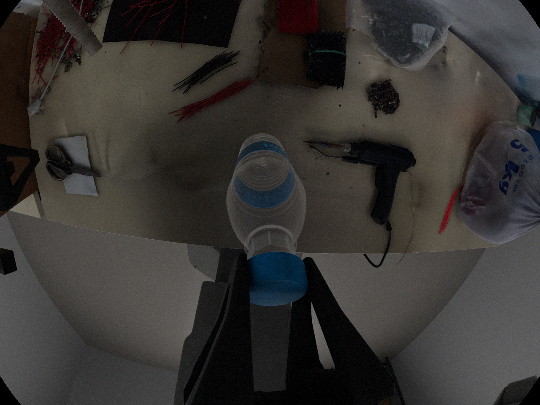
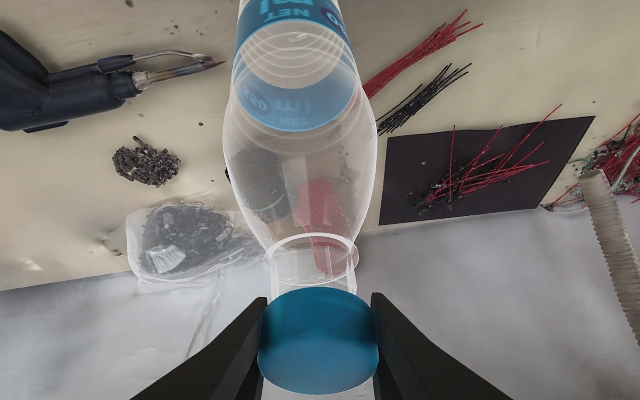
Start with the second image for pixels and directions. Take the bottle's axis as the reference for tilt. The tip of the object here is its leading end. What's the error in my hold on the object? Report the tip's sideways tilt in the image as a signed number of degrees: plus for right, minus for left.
4°
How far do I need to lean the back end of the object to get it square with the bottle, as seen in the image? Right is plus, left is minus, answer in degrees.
4°
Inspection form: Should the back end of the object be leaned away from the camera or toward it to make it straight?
The back end should be leaned 13° away from the camera.
